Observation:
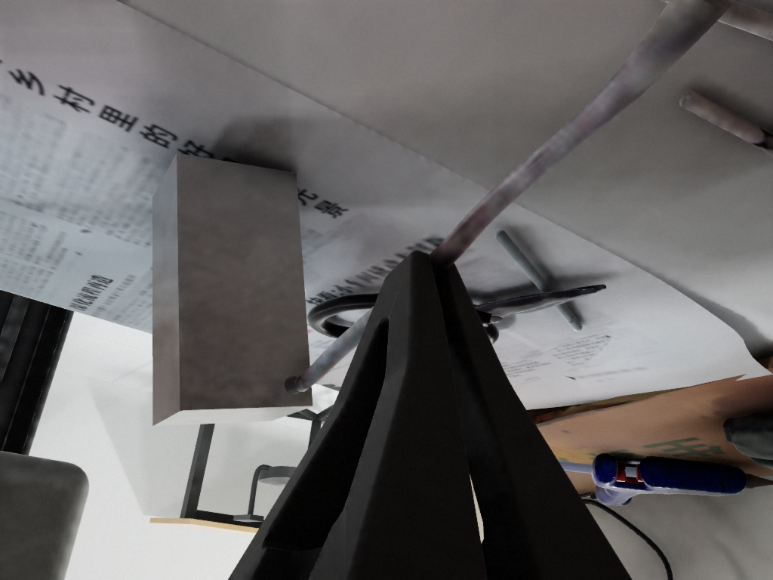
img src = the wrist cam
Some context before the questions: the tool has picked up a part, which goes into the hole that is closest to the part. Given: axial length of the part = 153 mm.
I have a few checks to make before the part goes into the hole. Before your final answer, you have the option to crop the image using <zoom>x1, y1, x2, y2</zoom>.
<zoom>250, 320, 350, 420</zoom>
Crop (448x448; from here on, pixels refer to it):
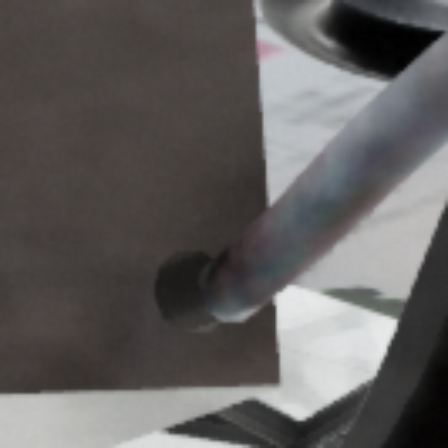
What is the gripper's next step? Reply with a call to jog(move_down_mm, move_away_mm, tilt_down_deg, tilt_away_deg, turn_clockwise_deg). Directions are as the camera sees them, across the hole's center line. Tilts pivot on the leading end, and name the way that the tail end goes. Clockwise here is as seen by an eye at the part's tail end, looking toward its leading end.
jog(-0.9, 0.3, 9, 0, 0)
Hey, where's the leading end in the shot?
(229, 290)
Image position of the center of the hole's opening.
(193, 291)
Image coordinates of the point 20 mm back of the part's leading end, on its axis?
(335, 188)
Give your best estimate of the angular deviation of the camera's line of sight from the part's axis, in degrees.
27
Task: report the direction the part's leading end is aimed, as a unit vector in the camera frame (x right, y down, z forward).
[-0.44, 0.43, 0.79]
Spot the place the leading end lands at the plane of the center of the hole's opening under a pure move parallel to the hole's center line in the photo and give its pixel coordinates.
(194, 305)
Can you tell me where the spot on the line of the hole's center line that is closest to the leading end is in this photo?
(228, 276)
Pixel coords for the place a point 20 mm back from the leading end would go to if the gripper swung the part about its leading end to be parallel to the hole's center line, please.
(357, 234)
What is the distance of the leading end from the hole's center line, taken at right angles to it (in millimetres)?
1.0
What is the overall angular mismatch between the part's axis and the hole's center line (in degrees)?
9
